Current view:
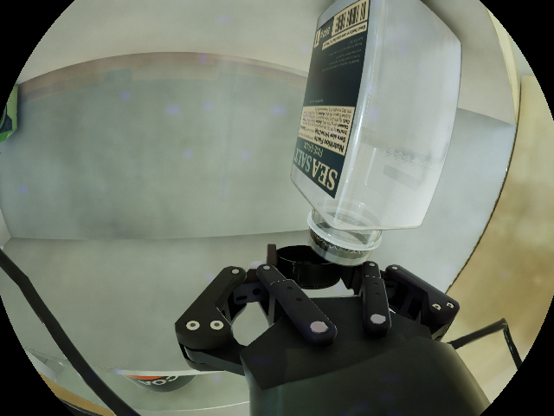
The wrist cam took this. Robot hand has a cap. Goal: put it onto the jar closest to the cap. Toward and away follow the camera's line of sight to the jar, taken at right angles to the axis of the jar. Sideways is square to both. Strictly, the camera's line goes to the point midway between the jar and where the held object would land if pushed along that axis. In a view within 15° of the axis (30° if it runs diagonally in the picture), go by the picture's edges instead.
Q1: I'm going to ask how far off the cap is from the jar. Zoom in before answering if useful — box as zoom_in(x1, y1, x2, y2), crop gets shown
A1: zoom_in(200, 140, 410, 350)
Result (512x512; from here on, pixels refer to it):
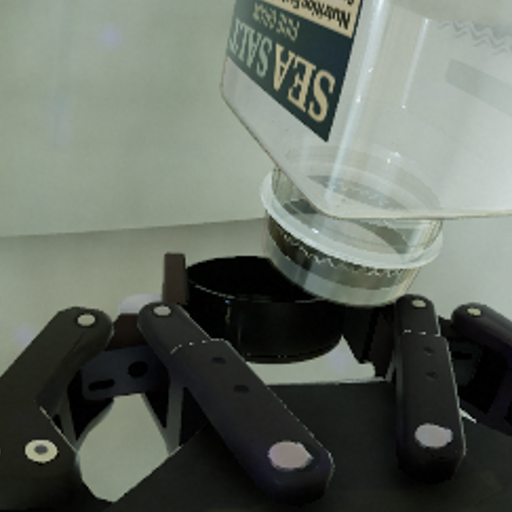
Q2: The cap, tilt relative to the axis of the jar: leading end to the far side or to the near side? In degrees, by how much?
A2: far side, 18.7°
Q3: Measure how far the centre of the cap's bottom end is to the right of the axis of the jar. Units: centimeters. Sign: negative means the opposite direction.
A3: -1.94
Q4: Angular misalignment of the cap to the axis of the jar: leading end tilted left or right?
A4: left
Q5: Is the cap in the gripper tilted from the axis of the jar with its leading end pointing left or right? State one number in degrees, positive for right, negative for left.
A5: -13.4
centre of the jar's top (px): (337, 254)
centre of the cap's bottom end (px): (265, 275)
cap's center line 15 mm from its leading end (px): (261, 318)
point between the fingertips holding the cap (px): (259, 276)
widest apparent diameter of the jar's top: 158 px
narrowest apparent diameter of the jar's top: 84 px
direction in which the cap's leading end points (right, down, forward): [0.05, -1.00, -0.06]
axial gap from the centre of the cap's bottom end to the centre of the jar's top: 1.78 cm
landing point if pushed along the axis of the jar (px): (279, 231)
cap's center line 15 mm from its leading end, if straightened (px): (255, 309)
